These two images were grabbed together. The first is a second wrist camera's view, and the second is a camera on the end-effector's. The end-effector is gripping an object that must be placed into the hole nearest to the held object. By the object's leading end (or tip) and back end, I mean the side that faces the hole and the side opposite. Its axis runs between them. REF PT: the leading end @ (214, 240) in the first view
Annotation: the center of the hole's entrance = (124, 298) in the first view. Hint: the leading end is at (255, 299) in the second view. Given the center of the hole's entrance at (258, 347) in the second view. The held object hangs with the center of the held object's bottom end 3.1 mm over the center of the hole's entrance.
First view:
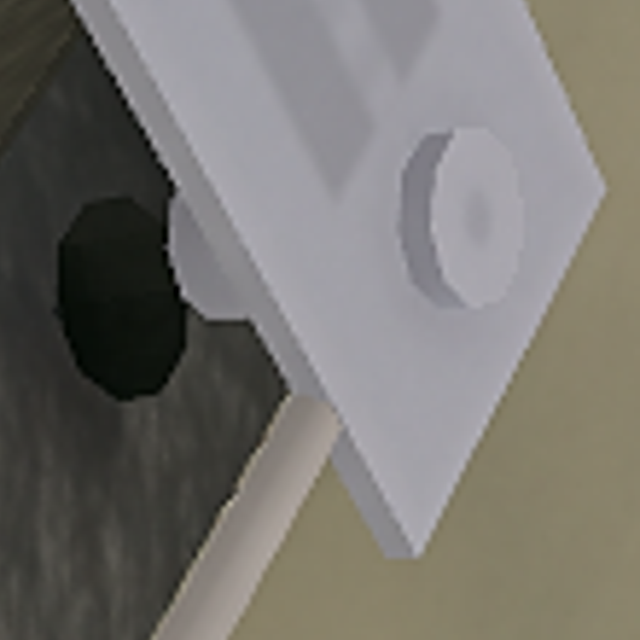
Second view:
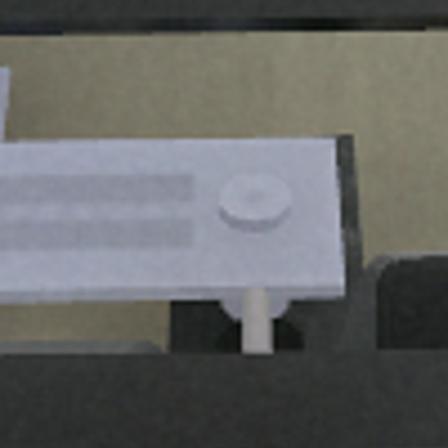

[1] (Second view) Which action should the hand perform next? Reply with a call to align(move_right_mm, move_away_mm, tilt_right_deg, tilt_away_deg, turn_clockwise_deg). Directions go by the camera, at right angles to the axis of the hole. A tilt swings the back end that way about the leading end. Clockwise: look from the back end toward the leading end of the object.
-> align(-0.2, -2.8, -5, 0, 0)
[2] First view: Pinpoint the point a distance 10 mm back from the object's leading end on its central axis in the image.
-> (433, 221)
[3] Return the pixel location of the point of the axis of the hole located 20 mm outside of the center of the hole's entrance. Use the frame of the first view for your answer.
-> (556, 226)
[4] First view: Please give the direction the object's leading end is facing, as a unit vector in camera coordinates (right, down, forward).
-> [-0.76, -0.06, 0.64]
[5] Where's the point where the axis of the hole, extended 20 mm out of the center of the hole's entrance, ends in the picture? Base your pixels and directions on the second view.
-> (236, 172)
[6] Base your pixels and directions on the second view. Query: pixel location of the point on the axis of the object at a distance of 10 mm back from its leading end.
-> (254, 213)
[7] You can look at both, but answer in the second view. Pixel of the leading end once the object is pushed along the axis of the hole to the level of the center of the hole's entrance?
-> (258, 325)
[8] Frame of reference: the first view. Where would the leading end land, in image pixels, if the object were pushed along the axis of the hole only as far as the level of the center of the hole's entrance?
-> (153, 251)
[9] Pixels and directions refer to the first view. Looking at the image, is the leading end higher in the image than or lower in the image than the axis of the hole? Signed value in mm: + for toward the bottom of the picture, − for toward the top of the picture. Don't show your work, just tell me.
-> -1.6
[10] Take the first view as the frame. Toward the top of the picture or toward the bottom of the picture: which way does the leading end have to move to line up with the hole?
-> Down
